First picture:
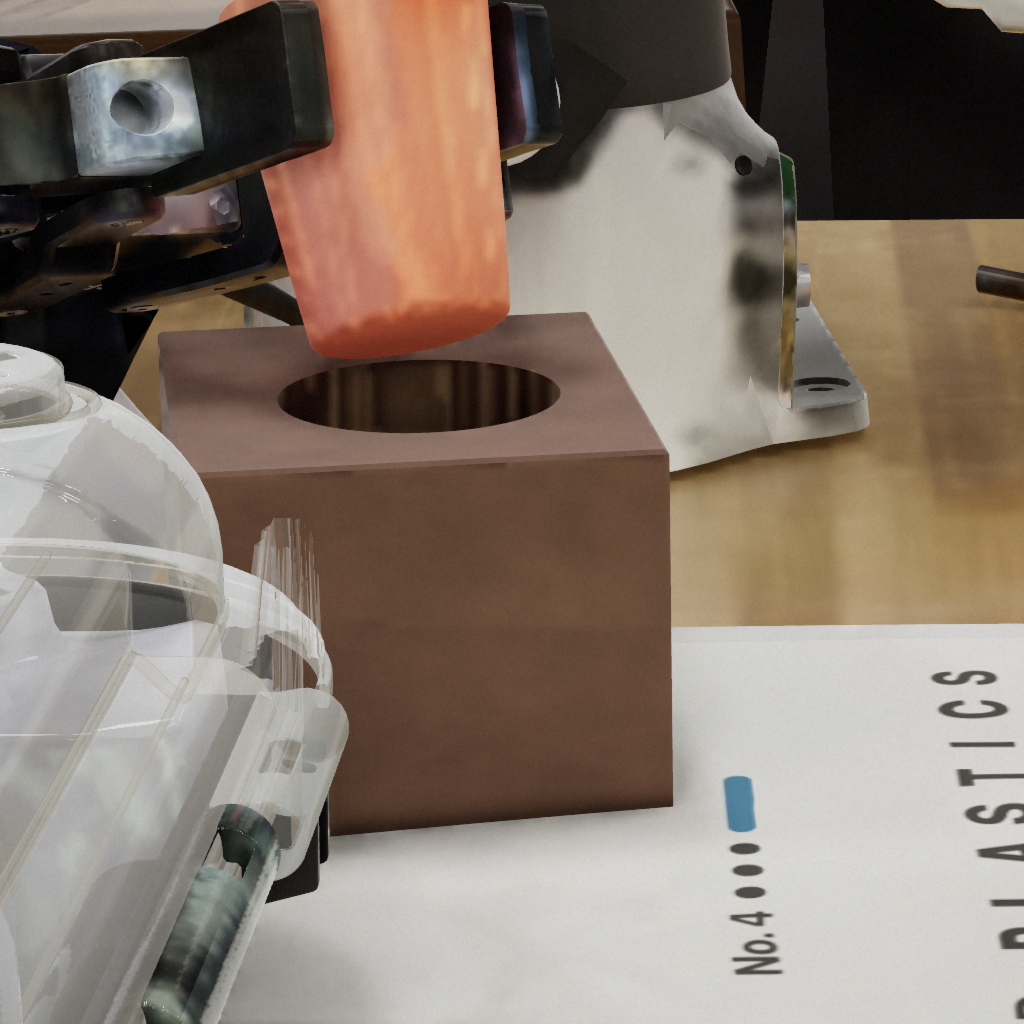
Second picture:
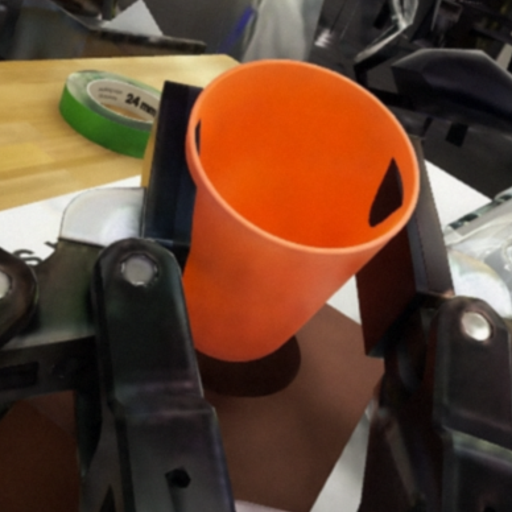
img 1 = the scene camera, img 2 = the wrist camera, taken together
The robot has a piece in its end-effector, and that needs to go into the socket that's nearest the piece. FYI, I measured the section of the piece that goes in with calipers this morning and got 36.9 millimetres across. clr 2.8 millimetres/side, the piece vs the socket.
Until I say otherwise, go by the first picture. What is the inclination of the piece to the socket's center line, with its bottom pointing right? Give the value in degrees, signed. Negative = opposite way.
+8
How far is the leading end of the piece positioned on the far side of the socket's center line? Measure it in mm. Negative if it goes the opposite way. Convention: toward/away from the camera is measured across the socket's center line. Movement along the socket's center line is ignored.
+0.5
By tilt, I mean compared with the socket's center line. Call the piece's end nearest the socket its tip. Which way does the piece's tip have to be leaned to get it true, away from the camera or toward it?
Away
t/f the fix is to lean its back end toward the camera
true
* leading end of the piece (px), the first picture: (411, 335)
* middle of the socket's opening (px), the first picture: (419, 395)
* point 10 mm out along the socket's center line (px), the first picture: (417, 328)
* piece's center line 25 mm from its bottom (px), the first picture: (382, 171)
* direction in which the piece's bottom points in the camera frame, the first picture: [0.18, 0.97, -0.15]
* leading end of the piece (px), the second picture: (231, 297)
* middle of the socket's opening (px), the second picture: (214, 326)
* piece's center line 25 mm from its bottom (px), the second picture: (263, 235)
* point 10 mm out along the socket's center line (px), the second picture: (231, 290)
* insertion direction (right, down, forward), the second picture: [-0.39, 0.84, 0.37]
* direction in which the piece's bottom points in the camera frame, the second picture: [-0.27, 0.61, 0.74]
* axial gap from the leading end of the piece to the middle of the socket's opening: 8.9 mm
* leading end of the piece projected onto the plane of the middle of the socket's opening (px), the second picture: (216, 329)
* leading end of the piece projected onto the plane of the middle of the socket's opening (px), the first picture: (413, 394)
